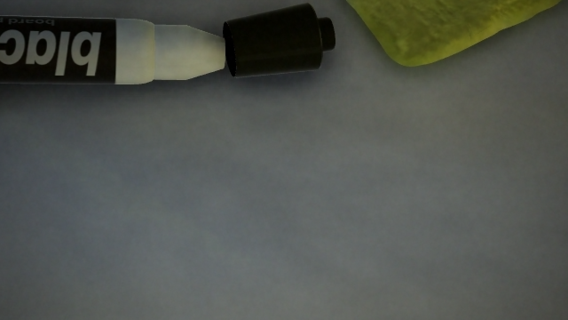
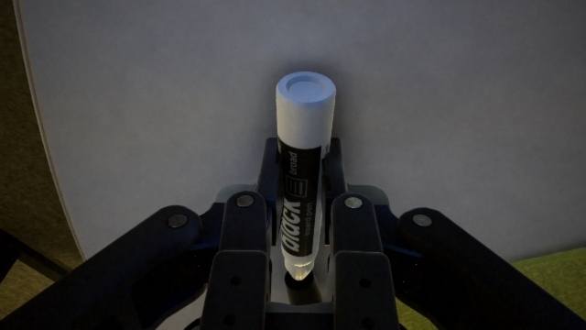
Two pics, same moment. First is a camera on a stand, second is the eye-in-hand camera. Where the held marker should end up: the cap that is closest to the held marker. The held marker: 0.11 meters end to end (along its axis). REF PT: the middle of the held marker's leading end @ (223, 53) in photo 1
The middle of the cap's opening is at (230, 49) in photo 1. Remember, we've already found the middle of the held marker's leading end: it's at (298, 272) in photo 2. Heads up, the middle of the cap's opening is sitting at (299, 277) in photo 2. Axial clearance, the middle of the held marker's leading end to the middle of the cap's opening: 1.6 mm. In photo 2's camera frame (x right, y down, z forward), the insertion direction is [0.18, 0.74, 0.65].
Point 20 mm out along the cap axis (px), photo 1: (155, 61)
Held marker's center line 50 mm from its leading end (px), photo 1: (32, 49)
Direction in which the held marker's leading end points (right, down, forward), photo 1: [0.99, 0.01, 0.14]
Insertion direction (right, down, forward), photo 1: [0.96, -0.17, 0.20]
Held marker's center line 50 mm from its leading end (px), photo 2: (301, 210)
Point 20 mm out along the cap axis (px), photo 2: (292, 254)
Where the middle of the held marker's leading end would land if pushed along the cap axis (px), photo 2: (299, 274)
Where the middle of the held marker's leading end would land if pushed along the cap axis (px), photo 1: (229, 52)
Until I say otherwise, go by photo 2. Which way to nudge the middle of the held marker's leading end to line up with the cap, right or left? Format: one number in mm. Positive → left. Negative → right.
0.6
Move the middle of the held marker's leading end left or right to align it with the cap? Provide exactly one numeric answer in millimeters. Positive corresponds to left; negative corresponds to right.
0.6
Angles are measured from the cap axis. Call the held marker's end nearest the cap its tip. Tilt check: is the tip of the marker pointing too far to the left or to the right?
left
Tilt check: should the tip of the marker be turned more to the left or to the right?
right
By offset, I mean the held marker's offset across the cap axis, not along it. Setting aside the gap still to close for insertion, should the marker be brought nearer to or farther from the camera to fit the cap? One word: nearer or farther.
nearer
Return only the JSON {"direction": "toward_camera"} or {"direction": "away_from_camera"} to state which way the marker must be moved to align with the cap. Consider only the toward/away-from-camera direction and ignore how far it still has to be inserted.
{"direction": "toward_camera"}
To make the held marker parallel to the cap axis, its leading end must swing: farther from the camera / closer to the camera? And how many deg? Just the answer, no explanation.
Closer, 5°
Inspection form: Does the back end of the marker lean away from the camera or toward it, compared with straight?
The back end leans 5° toward the camera.
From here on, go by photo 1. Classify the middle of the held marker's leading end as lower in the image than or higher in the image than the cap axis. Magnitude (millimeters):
Lower, 0.8 mm
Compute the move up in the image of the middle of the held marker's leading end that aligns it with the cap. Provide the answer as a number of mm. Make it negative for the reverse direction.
0.8
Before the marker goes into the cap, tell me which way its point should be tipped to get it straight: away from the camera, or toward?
Away
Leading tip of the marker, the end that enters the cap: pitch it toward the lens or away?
Away
